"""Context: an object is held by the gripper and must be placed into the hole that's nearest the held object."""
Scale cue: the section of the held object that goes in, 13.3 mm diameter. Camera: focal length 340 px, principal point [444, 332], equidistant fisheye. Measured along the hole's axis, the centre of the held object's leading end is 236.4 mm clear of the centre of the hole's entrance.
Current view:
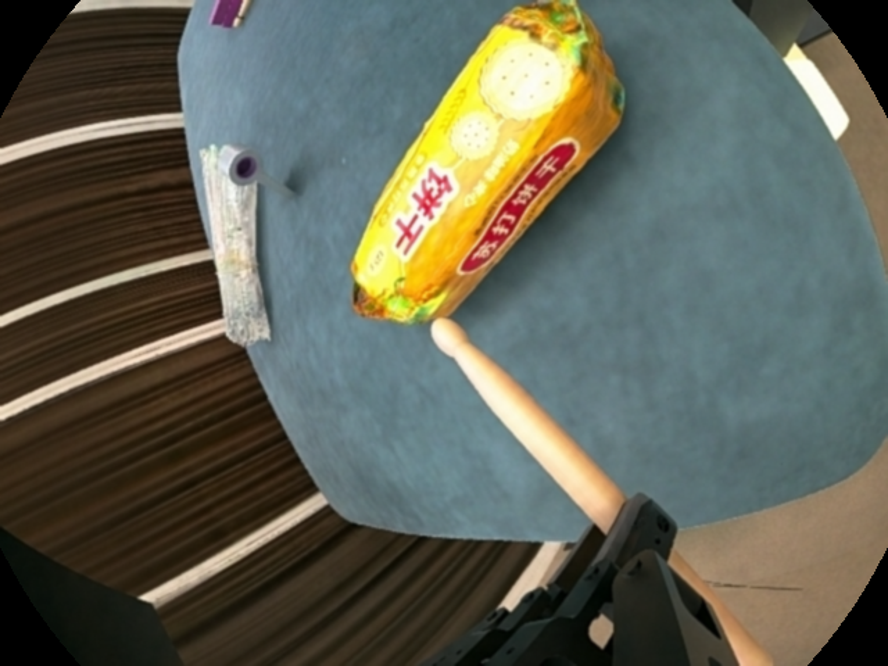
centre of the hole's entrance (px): [246, 168]
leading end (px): [435, 321]
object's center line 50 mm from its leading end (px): [507, 399]
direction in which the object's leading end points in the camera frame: [-0.59, -0.64, 0.49]
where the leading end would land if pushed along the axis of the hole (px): [245, 174]

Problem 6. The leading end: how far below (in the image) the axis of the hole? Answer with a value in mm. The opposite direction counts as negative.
5.1

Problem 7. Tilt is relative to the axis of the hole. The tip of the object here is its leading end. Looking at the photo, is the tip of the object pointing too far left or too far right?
It's pointing too far right.

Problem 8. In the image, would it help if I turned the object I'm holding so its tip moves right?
No
